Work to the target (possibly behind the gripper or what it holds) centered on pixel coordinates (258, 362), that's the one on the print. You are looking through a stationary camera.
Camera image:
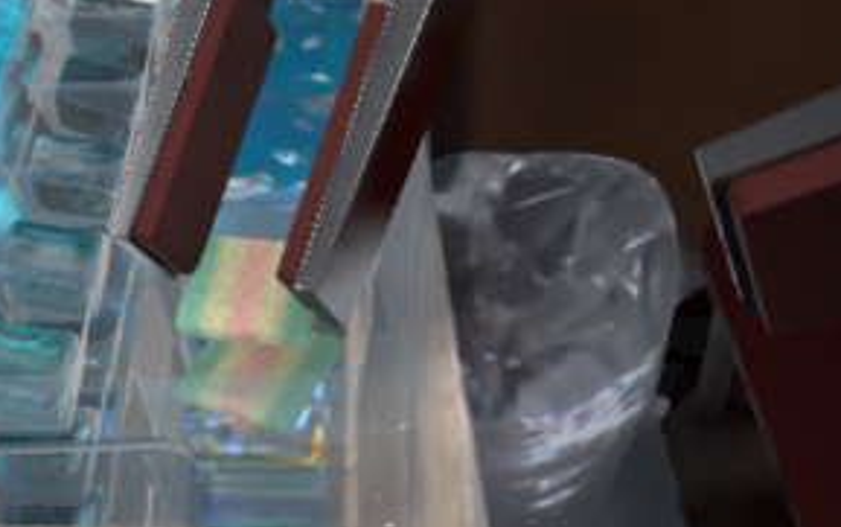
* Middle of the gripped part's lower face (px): (251, 296)
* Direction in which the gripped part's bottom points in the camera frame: [0.08, 0.69, 0.72]
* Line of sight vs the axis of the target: 45.6°
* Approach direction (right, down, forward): [0.13, 0.71, 0.69]
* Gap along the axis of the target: 14.5 mm
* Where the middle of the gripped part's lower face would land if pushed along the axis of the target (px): (258, 361)
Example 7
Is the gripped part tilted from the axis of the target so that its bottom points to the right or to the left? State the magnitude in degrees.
3.4° left
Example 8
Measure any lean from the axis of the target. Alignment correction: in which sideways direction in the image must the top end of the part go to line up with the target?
Left
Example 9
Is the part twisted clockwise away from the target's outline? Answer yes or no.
No
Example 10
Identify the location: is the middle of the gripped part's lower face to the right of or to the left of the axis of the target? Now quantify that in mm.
0.0 mm
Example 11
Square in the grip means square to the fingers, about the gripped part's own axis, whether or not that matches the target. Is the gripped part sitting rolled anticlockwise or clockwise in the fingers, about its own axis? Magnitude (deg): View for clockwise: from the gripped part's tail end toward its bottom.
14.7° anticlockwise
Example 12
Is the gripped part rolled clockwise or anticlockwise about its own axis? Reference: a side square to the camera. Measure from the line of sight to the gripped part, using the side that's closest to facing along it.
Clockwise
